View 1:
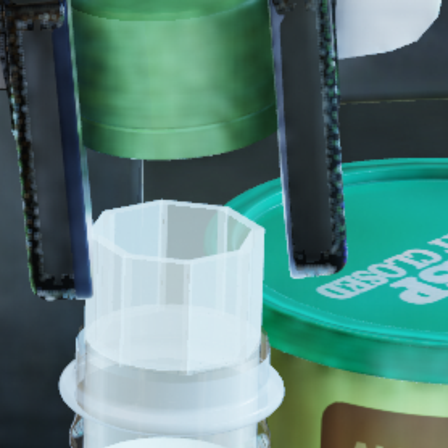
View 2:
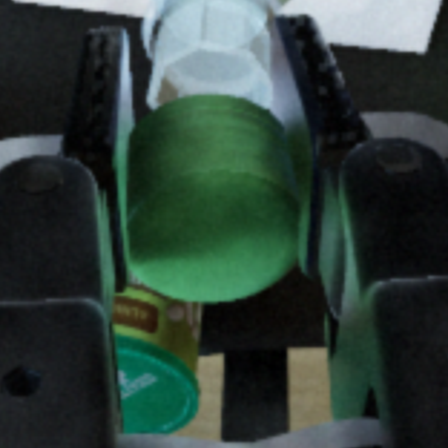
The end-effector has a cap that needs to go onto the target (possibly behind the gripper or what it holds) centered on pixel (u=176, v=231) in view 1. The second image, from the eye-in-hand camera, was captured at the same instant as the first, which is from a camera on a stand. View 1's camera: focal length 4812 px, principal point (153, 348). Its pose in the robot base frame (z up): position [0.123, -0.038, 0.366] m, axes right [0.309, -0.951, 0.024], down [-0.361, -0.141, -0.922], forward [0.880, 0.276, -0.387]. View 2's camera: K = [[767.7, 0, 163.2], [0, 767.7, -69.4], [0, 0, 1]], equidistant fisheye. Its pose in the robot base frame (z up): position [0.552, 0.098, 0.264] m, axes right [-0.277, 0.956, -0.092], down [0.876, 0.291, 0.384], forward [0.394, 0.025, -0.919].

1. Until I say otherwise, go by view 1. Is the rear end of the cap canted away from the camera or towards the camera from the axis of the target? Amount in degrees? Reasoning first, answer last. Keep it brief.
Leading end at (178, 118)
10 mm back along its center line: (172, 37)
If it were straight, that would be at (180, 37)
The difference has a component of 0.6 px towards the camera
At about 2.84 px/mm, that's 0.6 / 2.84 = 0.2 mm
Its rear end leans asin(0.2 / 10) = 1° that way, so its leading end points away from the camera
Answer: Towards, 1°
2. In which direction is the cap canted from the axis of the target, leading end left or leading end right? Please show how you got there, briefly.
Leading end at (178, 118)
10 mm back along its center line: (172, 37)
If it were straight, that would be at (180, 37)
The difference has a component of 8.4 px left
At about 8.69 px/mm, that's 8.4 / 8.69 = 1.0 mm
Its rear end leans asin(1.0 / 10) = 6° that way, so its leading end points right
Answer: Right
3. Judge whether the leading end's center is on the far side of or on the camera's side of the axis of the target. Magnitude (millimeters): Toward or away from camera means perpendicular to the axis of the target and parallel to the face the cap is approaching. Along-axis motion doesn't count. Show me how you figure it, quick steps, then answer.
View 1: leading end at (178, 118), target at (176, 231)
View 2: leading end at (207, 164), target at (210, 95)
Let g be the gap along the axis, d the offset away from view 1's camera, and s the offset to the right in view 1
s ≈ -0.1 mm
In view 1 it looks 13.1 mm out along the axis: 0.93 g + 0.36 d = 13.1
In view 2 it looks 10.4 mm out along the axis: 0.57 g + 0.82 d + 0.04 s = 10.4
Solving: g = 12.6 mm, d = 4.0 mm
Answer: Far side, 4.0 mm
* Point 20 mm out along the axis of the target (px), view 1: (180, 69)
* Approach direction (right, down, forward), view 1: [-0.02, 0.92, 0.39]
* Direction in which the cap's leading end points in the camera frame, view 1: [0.07, 0.91, 0.40]
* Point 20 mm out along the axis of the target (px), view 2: (204, 177)
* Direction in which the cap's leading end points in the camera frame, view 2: [0.00, -0.36, 0.93]
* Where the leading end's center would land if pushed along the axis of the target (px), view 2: (211, 115)
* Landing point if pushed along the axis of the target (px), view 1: (175, 219)
